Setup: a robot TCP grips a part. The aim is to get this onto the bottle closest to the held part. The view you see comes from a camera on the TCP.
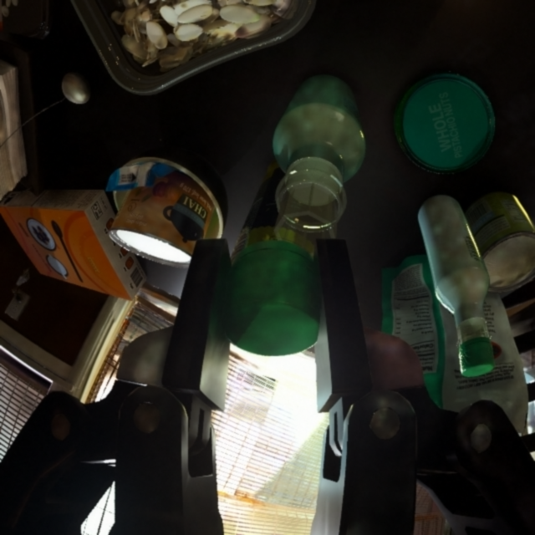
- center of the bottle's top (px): [304, 235]
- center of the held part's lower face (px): [274, 274]
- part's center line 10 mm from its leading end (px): [273, 301]
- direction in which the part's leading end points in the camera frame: [0.05, -0.68, 0.73]
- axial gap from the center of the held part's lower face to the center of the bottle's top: 17 mm
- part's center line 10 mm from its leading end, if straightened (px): [266, 304]

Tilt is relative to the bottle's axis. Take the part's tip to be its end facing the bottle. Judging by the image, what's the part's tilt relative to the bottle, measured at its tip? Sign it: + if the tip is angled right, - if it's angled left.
-8.8°

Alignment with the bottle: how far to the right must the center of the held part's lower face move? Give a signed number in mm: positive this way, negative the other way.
6

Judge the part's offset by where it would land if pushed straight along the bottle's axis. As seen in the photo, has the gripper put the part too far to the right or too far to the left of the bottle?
It has put it too far to the left.

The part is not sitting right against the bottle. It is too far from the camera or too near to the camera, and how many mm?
Too far from the camera, by 1 mm.

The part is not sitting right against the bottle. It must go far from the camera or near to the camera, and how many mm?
Near to the camera, by 1 mm.

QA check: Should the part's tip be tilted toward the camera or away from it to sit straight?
The tip should be tilted 8.6° toward the camera.

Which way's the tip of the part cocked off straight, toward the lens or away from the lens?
Away
